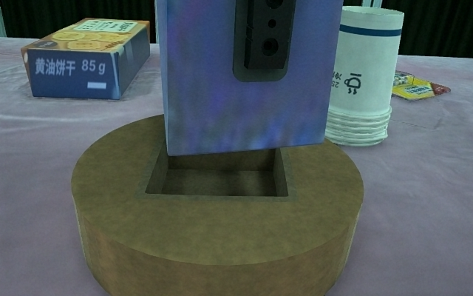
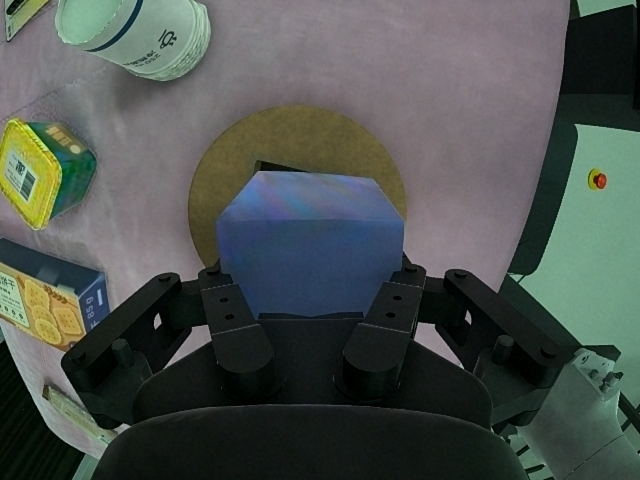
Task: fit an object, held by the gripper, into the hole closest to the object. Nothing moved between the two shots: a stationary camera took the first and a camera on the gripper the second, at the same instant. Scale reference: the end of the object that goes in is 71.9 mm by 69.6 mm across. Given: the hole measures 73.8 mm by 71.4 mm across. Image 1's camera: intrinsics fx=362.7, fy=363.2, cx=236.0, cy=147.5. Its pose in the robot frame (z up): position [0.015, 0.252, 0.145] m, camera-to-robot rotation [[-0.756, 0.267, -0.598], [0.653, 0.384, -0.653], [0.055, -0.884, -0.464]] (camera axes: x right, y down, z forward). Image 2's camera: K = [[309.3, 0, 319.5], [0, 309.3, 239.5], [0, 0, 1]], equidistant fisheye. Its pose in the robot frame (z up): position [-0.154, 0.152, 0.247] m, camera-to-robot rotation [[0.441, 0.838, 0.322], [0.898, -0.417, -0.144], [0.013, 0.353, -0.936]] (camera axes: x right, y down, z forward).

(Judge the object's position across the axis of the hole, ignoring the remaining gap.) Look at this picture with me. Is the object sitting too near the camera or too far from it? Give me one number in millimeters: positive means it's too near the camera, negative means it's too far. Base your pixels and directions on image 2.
+5.2 mm
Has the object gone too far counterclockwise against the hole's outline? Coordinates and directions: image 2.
Yes
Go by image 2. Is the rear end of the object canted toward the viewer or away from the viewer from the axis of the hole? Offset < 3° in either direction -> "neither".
neither
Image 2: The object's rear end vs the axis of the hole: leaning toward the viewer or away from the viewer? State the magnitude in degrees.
Away, 1°
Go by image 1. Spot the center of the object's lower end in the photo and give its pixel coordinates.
(235, 119)
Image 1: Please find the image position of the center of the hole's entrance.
(221, 160)
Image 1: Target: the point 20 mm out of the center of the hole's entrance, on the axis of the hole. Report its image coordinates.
(222, 129)
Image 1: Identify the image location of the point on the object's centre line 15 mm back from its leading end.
(237, 91)
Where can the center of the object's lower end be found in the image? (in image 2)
(314, 231)
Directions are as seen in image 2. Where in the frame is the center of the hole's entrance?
(295, 221)
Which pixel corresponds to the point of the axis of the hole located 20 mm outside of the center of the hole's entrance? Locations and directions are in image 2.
(293, 230)
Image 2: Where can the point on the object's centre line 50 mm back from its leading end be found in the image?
(314, 269)
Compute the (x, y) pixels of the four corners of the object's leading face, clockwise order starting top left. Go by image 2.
(257, 170), (377, 175), (365, 284), (259, 281)
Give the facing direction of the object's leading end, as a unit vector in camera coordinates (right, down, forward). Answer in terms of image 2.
[-0.01, -0.37, 0.93]
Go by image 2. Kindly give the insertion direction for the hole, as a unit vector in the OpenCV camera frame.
[-0.01, -0.35, 0.94]
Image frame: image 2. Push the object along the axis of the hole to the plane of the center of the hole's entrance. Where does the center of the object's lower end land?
(314, 216)
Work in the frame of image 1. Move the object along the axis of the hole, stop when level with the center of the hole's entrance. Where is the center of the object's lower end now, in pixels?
(232, 172)
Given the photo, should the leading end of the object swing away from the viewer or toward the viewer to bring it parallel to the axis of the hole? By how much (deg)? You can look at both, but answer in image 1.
0°
